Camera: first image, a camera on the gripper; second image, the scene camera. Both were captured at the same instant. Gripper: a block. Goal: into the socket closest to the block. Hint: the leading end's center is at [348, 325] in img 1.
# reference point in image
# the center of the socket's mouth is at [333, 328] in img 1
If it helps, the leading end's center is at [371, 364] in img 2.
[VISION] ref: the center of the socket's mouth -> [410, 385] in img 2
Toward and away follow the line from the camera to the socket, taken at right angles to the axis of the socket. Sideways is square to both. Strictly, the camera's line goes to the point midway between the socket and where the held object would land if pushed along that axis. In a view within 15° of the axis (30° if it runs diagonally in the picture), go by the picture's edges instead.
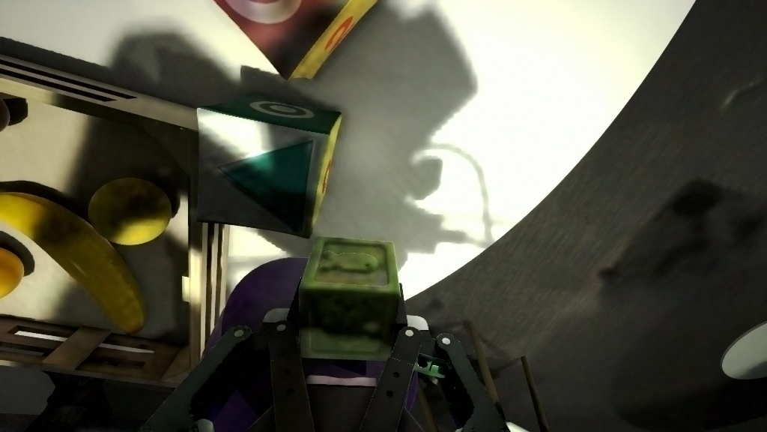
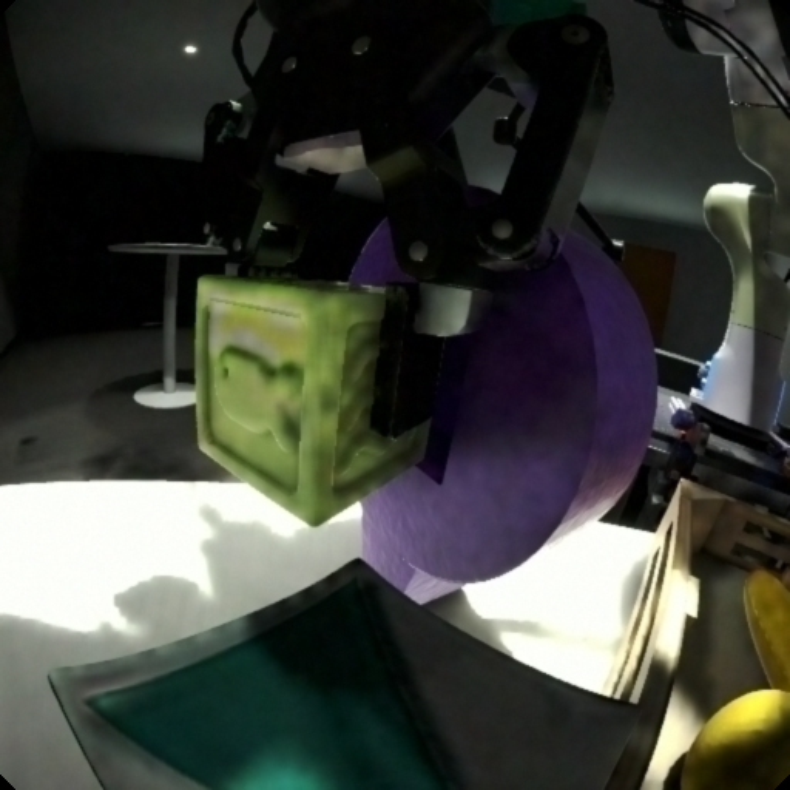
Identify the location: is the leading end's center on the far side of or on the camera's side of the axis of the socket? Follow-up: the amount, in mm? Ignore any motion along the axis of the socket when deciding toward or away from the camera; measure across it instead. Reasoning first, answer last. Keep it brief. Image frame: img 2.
Img 2: leading end at [371, 364], socket at [410, 385]
Img 1: leading end at [348, 325], socket at [333, 328]
Let g be the gap along the axis, d the offset away from img 2's camera, and s the offset downward in img 2
s ≈ -7.6 mm
In img 2 it looks 13.3 mm out along the axis: 0.82 g + 0.57 d + 0.02 s = 13.3
In img 1 it looks 6.5 mm across the axis (right is positive): 0.78 d - 0.63 s = 6.5
Solving: g = 14.9 mm, d = 2.2 mm
=> far side, 2.2 mm

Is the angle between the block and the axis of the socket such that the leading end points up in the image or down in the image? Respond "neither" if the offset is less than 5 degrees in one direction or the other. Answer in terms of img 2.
up

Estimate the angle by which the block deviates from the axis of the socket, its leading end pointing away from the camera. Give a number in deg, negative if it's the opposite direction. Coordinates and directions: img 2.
24
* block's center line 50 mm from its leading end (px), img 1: [352, 266]
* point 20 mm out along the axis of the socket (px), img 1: [347, 311]
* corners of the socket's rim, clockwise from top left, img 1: [306, 288], [366, 313], [365, 376], [289, 349]
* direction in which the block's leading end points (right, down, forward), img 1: [-0.11, 0.89, 0.44]
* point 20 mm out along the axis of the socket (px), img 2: [361, 386]
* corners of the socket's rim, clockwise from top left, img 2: [383, 302], [474, 324], [441, 486], [367, 426]
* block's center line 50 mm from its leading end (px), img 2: [255, 388]
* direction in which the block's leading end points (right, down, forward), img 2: [0.54, -0.18, 0.82]
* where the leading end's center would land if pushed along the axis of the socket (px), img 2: [406, 364]
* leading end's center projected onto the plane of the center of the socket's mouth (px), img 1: [338, 338]
